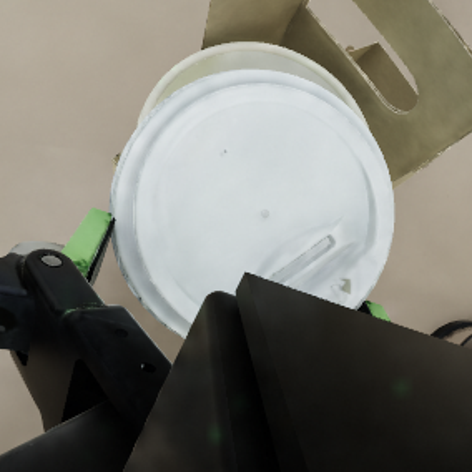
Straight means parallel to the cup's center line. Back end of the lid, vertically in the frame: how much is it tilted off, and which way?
12°, down
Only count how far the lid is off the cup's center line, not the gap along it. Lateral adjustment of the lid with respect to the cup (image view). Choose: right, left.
Right
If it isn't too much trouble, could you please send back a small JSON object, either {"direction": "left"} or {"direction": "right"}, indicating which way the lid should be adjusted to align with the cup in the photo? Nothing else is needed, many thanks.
{"direction": "right"}
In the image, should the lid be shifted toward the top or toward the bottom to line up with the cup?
Toward the top
